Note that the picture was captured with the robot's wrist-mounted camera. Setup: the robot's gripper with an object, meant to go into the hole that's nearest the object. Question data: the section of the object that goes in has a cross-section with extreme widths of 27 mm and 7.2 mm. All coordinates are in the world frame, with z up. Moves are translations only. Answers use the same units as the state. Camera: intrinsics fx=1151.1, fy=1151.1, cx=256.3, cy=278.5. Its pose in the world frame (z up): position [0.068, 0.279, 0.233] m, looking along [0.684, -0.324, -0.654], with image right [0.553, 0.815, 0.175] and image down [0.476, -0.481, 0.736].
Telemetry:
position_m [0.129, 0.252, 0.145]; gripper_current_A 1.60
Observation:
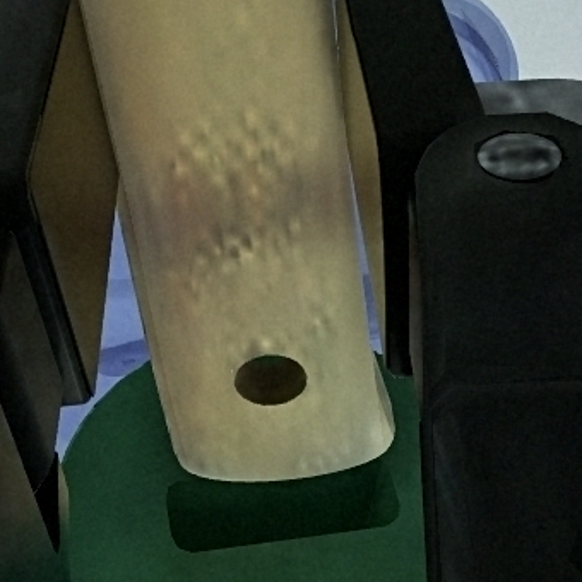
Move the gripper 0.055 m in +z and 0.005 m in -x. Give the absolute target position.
[0.124, 0.252, 0.200]
